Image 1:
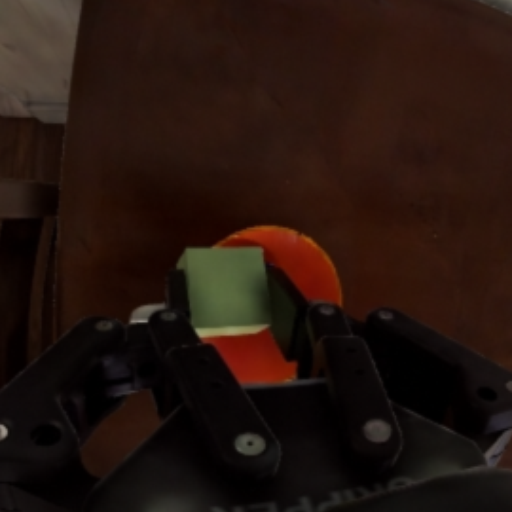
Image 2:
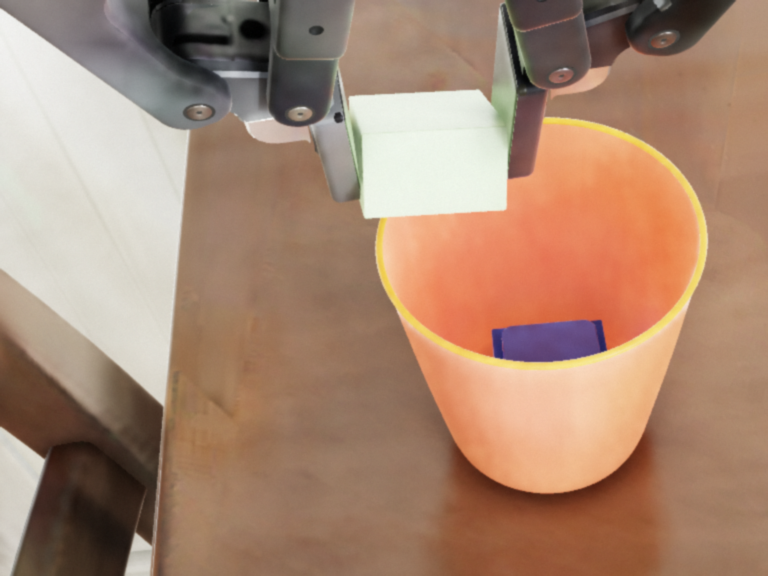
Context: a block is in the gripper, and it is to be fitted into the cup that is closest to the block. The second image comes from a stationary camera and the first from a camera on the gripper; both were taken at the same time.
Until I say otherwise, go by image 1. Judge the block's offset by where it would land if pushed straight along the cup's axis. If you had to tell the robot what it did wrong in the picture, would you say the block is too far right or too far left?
I'd say it's too far left.

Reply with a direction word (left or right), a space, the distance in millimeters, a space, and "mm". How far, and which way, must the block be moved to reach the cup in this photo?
right 24 mm

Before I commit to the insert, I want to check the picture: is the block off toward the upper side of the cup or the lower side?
It's off toward the upper side in the picture.

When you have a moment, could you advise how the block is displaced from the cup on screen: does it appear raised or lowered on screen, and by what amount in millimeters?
Raised, 8 mm

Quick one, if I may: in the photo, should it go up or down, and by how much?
Down, 8 mm

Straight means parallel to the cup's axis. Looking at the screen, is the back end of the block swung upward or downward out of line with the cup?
upward

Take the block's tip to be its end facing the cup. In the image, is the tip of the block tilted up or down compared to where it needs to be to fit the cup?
down

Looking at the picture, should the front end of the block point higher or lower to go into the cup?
higher

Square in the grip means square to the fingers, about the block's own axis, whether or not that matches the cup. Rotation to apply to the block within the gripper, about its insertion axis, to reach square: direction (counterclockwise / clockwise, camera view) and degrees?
clockwise, 4°

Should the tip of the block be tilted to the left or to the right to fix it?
The tip should be tilted to the right.
